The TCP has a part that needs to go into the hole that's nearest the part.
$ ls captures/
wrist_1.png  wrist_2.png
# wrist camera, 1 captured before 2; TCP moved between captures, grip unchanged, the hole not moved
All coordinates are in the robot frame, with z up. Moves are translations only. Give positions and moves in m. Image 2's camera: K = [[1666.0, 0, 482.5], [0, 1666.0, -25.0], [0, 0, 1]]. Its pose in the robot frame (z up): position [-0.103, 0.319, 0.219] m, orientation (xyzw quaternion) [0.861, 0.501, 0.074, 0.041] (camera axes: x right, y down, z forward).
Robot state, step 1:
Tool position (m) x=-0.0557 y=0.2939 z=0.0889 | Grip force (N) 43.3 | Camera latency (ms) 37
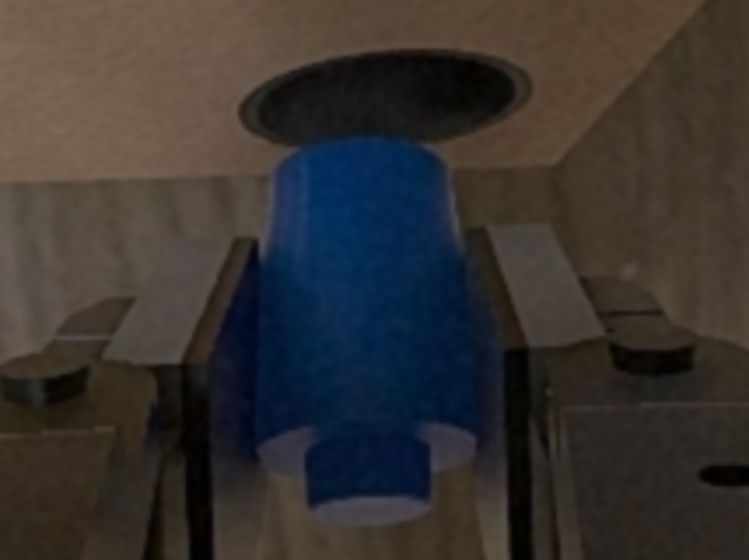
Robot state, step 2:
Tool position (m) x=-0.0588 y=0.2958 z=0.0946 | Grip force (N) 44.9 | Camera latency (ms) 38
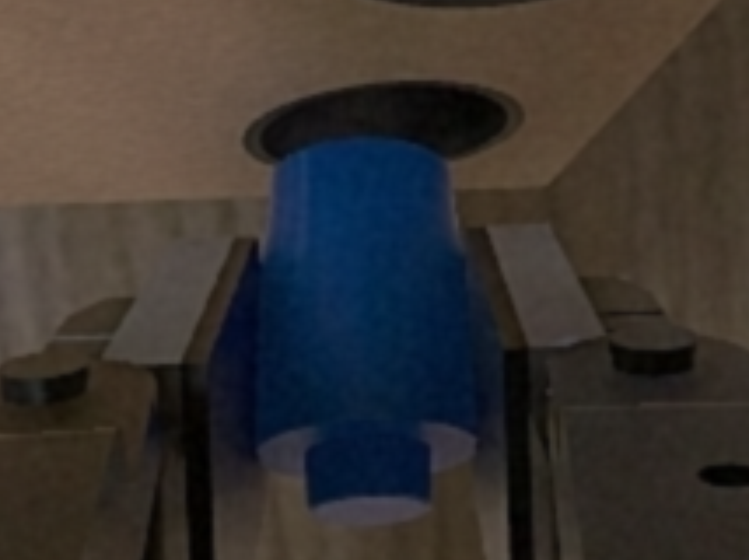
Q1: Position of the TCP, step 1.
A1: x=-0.0557 y=0.2939 z=0.0889

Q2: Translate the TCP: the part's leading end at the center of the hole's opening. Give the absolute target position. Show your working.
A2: Now at x=-0.0588 y=0.2958 z=0.0946
Move by x=-0.0025 y=0.0037 z=0.0011
x: -0.0588 - 0.0025 = -0.0613
y: 0.2958 + 0.0037 = 0.2995
z: 0.0946 + 0.0011 = 0.0957
Final answer: x=-0.0613 y=0.2995 z=0.0957

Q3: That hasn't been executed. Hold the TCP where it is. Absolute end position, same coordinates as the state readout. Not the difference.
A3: x=-0.0588 y=0.2958 z=0.0946
